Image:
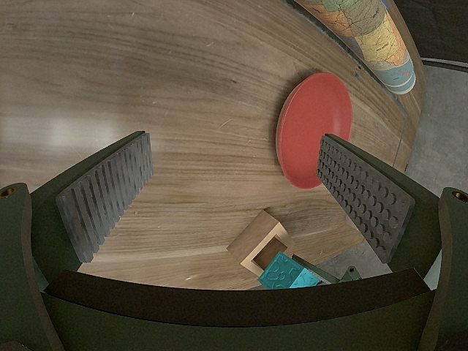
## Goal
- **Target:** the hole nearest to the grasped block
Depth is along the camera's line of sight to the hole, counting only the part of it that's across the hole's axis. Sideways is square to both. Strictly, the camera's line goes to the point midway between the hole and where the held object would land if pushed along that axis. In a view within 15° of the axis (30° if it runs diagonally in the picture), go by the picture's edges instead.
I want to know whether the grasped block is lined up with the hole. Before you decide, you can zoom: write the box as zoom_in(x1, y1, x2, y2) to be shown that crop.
zoom_in(200, 200, 310, 310)
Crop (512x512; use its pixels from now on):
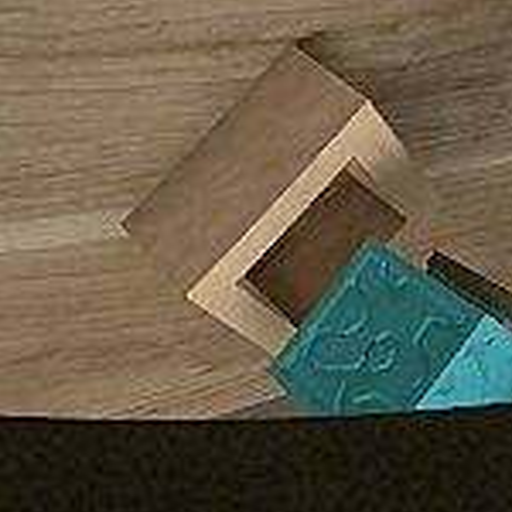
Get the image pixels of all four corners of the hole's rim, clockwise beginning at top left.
[353, 155], [408, 219], [303, 333], [234, 283]
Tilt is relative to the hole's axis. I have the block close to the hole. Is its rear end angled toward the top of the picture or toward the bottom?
Top
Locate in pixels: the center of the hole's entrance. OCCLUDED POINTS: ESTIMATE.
[327, 250]
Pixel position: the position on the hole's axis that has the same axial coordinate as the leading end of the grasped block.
[385, 301]
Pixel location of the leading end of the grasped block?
[362, 332]
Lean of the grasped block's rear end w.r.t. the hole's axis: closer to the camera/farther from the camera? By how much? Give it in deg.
12° closer
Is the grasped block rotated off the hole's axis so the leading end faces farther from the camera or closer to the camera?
farther
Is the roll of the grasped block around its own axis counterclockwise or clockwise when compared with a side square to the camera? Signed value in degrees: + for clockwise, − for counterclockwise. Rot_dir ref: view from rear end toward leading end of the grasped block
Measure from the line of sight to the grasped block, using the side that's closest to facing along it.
-4
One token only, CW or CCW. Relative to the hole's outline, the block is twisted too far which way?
CCW
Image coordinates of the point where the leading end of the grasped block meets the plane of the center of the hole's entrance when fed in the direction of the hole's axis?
[306, 280]
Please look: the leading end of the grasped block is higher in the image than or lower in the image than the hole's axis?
lower
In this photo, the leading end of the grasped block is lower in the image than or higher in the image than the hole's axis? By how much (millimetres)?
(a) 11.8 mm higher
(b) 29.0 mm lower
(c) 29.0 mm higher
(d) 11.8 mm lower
d
